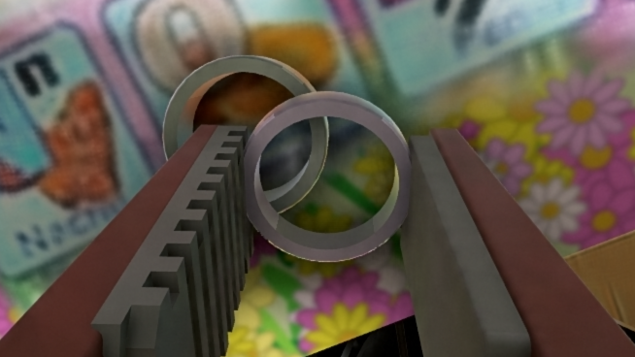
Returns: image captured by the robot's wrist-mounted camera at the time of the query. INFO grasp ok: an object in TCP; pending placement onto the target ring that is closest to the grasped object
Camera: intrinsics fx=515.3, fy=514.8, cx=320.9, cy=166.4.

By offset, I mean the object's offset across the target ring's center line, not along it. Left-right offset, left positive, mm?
-12.2 mm
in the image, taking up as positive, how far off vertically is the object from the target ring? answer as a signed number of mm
-4.3 mm
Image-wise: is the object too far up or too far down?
Too far down
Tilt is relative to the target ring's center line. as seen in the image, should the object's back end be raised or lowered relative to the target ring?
it should be raised.
